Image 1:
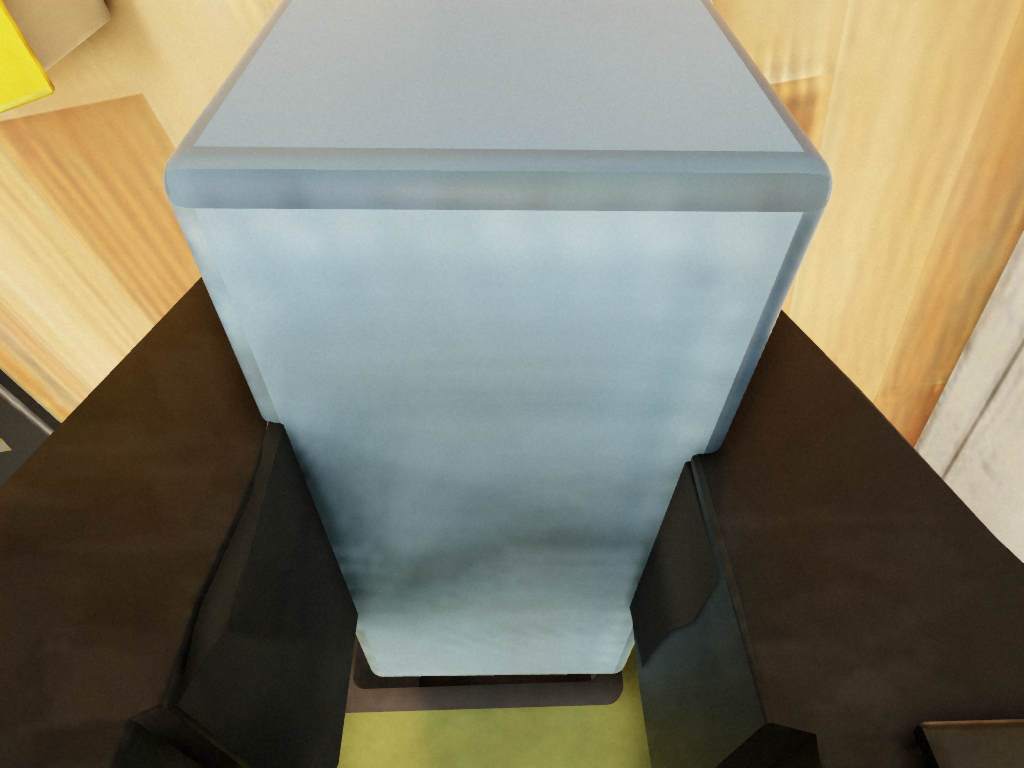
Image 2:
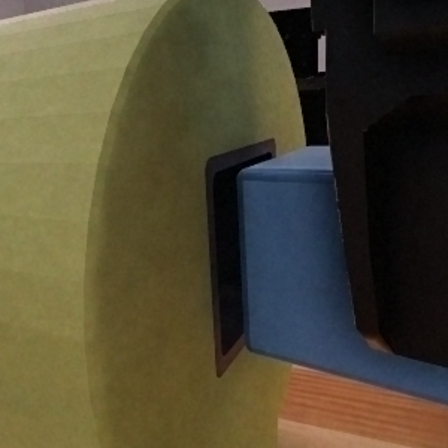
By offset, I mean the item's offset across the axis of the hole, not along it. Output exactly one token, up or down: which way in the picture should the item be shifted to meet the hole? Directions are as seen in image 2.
down

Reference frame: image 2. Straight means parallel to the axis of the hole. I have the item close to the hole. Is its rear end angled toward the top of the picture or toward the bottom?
Bottom

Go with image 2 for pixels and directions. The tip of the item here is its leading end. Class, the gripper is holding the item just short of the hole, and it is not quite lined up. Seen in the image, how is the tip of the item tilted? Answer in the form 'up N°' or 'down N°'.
up 2°

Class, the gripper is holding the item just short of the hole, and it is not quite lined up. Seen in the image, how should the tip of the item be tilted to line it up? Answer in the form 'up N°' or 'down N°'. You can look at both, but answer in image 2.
down 2°

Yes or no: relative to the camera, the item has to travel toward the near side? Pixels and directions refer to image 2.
No

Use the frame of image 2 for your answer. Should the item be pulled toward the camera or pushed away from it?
pushed

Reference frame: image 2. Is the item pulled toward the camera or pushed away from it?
pulled

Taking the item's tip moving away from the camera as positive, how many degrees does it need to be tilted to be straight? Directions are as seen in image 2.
-6°

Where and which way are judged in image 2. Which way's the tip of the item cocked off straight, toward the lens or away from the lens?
Away
